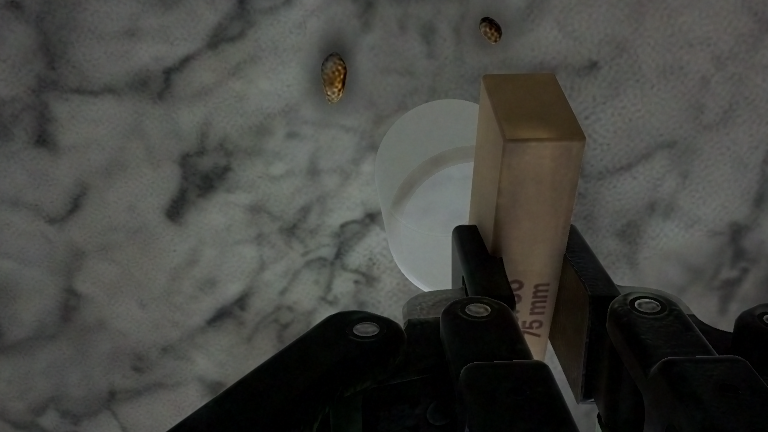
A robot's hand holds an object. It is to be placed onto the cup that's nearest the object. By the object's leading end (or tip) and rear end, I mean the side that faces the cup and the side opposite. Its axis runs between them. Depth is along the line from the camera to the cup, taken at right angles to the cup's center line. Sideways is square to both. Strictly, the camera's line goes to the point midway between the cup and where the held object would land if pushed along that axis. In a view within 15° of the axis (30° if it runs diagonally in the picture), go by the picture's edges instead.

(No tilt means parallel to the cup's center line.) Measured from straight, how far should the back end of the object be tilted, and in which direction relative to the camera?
13°, toward the camera

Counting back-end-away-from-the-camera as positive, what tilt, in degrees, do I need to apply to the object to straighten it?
-13 degrees

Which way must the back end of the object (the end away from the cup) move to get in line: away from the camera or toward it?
Toward it

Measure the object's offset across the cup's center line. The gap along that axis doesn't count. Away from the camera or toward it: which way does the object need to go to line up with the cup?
away

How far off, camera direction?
12.3 mm too close to the camera.

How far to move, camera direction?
12.3 mm away from the camera.

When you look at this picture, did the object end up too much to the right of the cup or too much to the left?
right

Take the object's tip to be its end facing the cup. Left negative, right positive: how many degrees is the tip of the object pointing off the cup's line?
6°
